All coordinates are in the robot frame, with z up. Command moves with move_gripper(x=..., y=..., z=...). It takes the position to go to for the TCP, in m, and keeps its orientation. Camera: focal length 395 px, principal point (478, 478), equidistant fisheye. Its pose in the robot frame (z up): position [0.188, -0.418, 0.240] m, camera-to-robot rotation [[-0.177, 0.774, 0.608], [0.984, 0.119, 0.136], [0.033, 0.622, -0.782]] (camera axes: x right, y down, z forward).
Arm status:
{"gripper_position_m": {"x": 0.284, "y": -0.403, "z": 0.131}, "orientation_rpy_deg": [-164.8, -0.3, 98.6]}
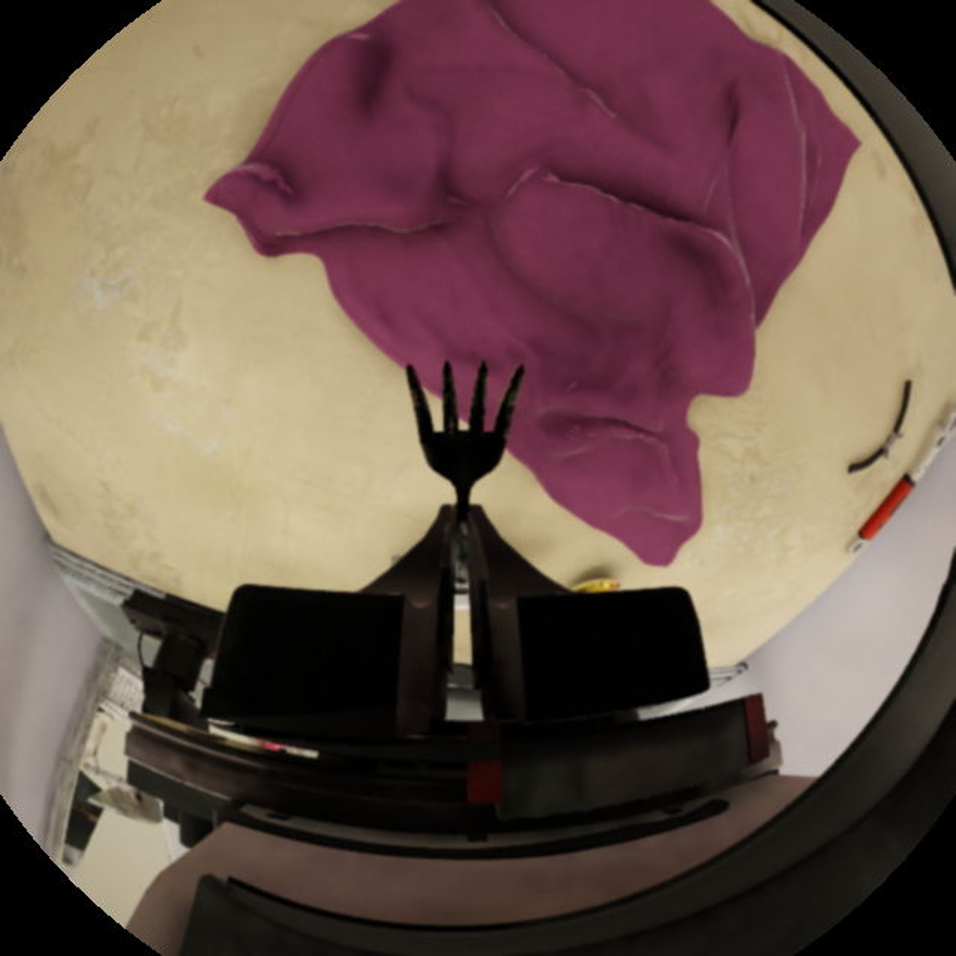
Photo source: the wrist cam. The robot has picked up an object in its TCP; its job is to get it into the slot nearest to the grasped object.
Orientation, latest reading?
[-164.8, -0.3, 98.6]

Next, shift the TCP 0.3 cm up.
move_gripper(x=0.284, y=-0.403, z=0.134)

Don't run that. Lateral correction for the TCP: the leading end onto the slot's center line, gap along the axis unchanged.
move_gripper(x=0.286, y=-0.404, z=0.135)
